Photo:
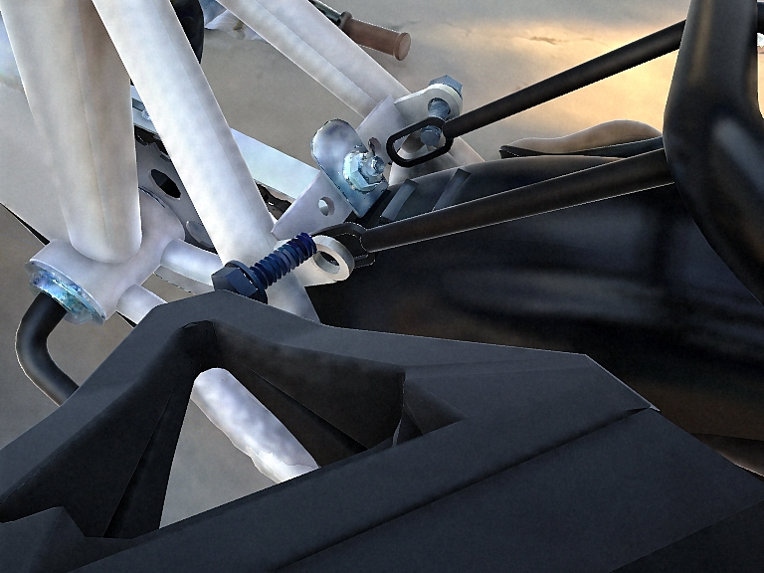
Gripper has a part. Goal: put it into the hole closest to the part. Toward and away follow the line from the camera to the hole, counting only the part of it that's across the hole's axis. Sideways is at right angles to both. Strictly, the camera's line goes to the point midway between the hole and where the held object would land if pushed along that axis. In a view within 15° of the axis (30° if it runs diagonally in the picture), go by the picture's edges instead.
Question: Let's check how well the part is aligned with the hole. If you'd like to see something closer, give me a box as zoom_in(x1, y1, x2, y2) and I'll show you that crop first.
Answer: zoom_in(230, 160, 420, 350)
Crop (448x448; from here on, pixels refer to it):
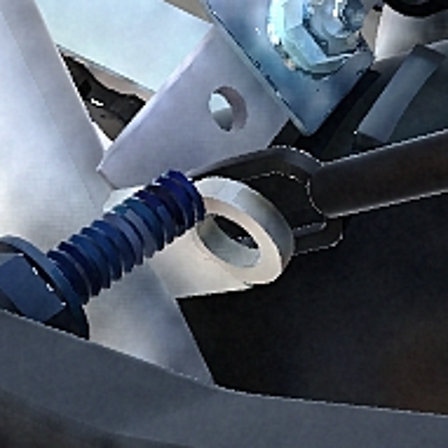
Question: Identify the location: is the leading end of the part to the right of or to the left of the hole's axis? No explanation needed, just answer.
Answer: left
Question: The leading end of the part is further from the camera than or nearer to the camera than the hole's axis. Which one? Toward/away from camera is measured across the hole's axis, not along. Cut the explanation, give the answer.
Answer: nearer
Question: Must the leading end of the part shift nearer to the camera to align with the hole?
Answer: no
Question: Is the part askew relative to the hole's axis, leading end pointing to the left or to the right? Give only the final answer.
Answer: right
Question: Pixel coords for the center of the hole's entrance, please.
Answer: (227, 241)
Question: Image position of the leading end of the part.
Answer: (183, 197)
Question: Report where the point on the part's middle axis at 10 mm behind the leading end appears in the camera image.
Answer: (103, 252)
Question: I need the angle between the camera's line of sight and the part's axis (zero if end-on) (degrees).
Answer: 59
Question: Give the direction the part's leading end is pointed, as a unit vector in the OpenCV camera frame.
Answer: [0.63, -0.53, 0.57]
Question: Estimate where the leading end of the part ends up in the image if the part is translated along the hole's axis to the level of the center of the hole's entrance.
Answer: (197, 178)
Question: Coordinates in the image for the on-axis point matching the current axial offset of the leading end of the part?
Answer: (214, 259)
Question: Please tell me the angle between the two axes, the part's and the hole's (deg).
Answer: 14
